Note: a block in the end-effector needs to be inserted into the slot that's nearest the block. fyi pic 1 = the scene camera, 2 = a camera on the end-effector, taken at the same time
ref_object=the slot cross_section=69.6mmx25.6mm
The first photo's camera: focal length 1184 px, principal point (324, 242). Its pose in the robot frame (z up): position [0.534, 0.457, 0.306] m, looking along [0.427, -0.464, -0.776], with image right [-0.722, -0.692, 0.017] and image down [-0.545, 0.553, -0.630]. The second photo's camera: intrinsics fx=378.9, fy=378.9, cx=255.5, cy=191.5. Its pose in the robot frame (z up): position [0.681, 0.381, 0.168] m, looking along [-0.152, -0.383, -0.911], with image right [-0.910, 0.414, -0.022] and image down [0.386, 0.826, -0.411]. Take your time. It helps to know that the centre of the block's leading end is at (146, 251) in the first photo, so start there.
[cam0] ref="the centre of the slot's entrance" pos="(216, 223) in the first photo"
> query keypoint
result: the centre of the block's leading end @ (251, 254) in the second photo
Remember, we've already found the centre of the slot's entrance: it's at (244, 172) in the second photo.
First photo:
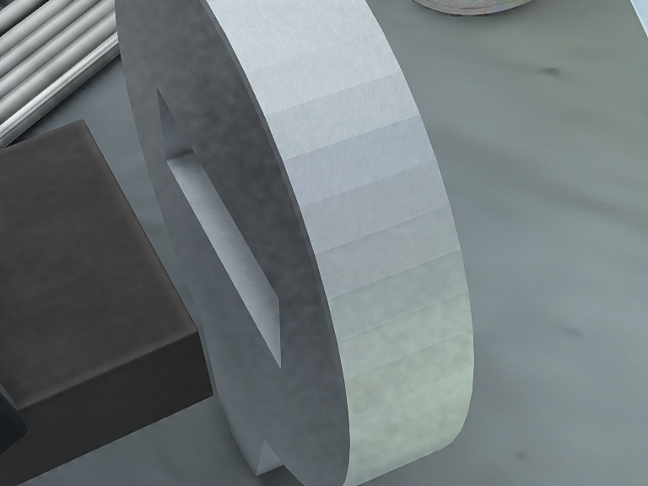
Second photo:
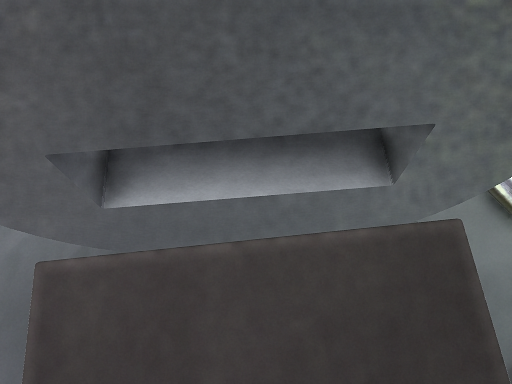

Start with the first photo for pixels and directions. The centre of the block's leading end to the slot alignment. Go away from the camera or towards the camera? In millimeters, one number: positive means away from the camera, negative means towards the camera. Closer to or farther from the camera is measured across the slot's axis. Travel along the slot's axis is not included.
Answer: -0.4
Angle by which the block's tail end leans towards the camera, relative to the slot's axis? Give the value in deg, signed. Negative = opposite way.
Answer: -2
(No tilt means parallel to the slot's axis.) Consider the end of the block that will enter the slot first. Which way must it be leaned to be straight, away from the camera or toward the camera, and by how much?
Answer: Away from the camera, 2°
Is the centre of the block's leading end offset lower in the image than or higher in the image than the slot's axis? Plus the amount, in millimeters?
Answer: 0.7 mm lower
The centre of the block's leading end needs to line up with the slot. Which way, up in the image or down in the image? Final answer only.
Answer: Up
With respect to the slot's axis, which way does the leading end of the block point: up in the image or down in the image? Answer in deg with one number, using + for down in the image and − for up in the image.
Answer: -3
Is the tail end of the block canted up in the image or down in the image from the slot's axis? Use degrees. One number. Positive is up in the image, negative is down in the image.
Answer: -3
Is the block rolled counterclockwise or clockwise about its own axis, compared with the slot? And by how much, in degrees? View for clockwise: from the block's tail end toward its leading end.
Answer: 1 deg counterclockwise
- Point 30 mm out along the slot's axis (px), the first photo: (90, 267)
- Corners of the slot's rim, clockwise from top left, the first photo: (156, 86), (279, 299), (281, 370), (166, 161)
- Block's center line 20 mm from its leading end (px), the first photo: (62, 286)
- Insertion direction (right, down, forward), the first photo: [0.90, -0.33, 0.29]
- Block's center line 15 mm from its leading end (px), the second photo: (259, 338)
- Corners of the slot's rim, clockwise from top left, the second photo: (43, 154), (436, 123), (393, 185), (101, 208)
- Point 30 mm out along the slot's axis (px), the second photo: (254, 324)
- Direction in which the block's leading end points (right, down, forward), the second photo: [-0.09, -0.93, 0.35]
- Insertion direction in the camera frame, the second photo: [-0.07, -0.91, 0.41]
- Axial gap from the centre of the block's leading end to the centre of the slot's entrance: 17.1 mm
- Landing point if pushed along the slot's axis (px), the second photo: (245, 174)
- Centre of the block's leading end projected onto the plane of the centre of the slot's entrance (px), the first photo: (217, 226)
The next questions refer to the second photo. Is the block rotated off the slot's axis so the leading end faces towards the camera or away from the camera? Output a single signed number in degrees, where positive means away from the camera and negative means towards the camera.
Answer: -4
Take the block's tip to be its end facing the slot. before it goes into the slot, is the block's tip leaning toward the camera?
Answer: yes
